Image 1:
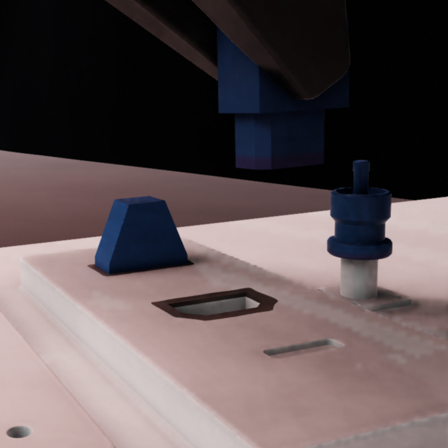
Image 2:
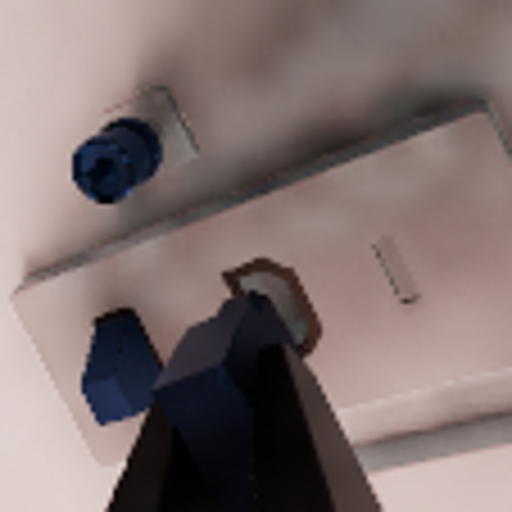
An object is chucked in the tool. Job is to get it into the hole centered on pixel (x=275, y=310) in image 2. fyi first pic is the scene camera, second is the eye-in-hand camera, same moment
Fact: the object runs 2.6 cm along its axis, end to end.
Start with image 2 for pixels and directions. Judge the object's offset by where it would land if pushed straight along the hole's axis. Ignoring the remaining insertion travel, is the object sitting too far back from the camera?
No.
